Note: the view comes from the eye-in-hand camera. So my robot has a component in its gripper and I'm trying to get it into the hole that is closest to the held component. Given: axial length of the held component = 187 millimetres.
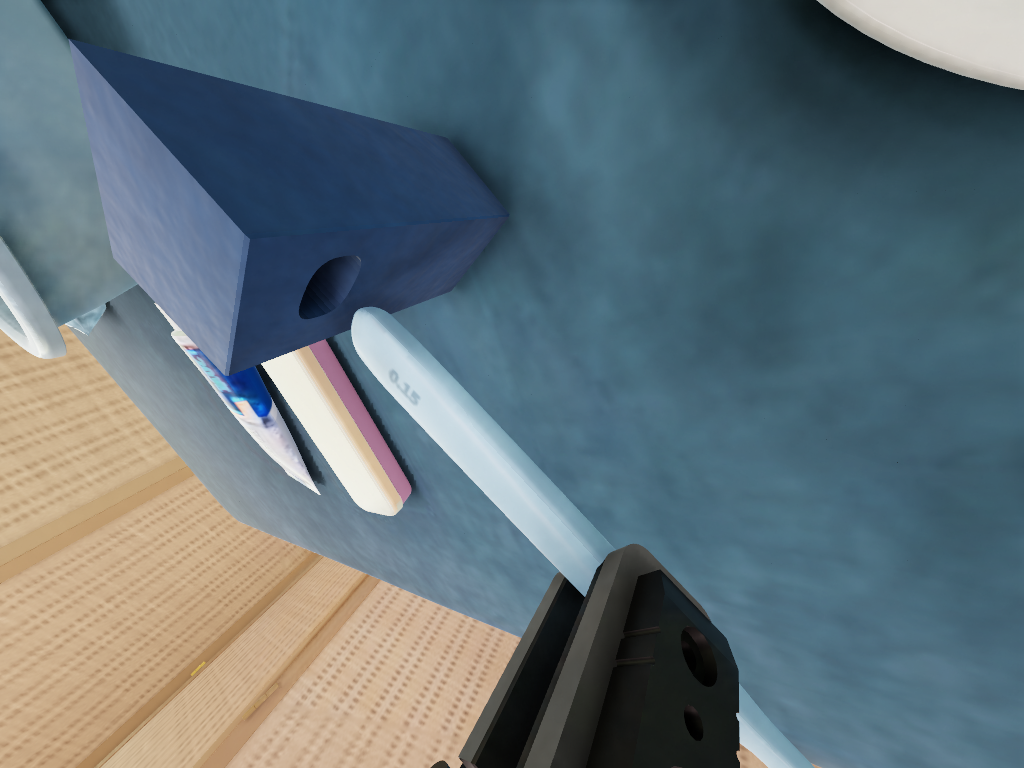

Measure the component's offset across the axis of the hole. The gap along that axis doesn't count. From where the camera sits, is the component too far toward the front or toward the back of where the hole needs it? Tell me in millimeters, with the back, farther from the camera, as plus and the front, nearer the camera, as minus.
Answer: +9 mm

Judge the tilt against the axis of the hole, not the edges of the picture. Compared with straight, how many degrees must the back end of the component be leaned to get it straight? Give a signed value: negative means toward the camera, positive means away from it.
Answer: +13°

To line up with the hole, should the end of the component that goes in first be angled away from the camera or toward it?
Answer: toward
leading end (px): (356, 315)
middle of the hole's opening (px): (330, 289)
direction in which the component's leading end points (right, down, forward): [-0.69, -0.71, 0.14]
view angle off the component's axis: 56 deg
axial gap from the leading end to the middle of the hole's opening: 4 mm
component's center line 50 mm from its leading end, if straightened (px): (489, 465)
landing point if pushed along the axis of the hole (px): (344, 301)
